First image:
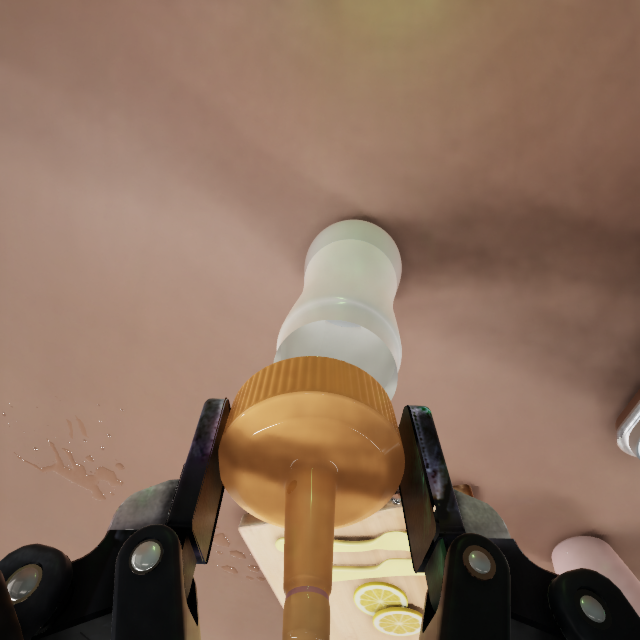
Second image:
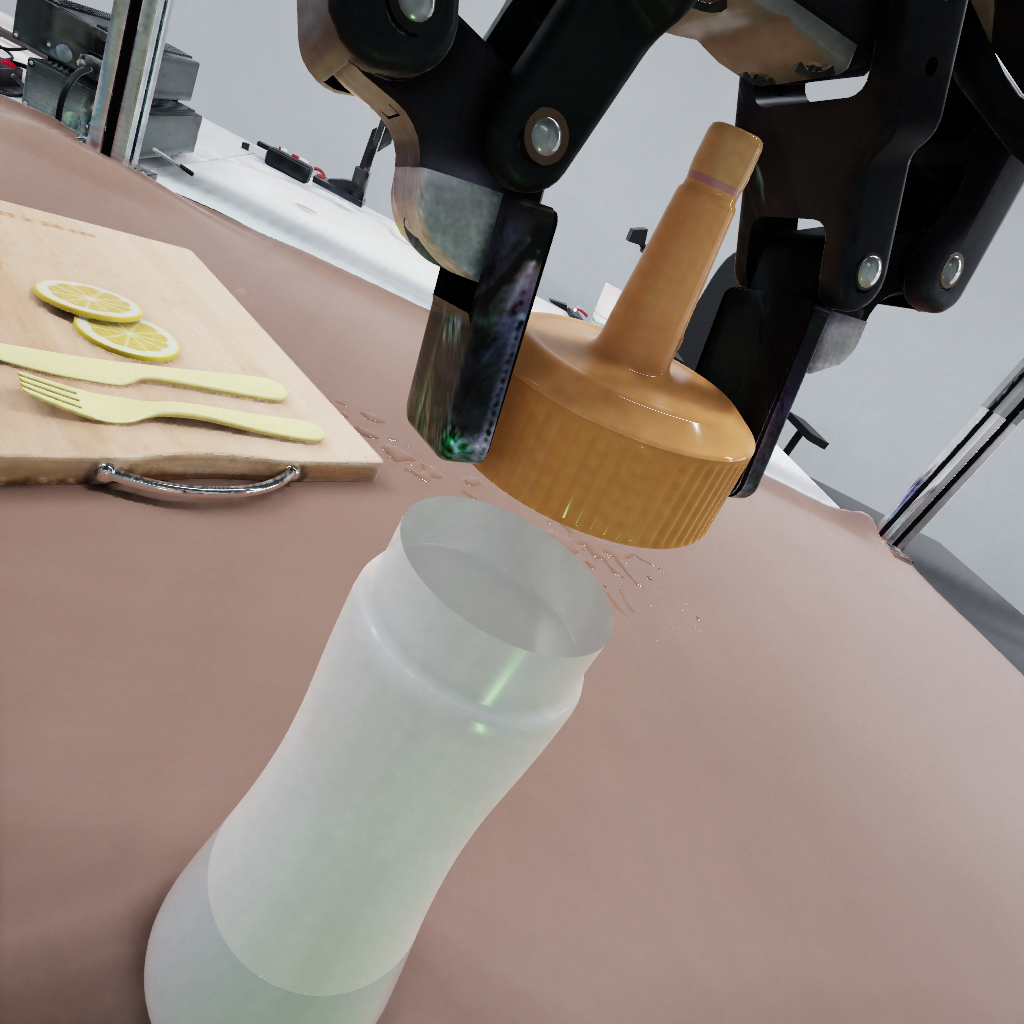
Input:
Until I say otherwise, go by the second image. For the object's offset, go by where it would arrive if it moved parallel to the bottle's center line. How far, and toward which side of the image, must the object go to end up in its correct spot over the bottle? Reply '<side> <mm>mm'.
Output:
left 0.8mm
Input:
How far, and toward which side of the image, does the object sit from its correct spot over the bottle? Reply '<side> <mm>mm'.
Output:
right 0.8mm
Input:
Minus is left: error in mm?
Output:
0.8 mm
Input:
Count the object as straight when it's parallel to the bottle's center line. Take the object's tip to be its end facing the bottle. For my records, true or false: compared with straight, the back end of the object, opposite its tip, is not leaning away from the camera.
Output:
True
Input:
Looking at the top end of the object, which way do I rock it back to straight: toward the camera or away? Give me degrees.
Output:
Away from the camera, 4.1°
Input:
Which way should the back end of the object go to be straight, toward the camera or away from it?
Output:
Away from the camera, by 4.1°.
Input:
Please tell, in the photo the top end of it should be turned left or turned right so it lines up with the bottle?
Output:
right
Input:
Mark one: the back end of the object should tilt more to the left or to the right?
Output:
right
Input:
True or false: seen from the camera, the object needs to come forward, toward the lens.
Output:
True
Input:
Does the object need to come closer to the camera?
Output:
Yes.
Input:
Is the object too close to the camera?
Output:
No.
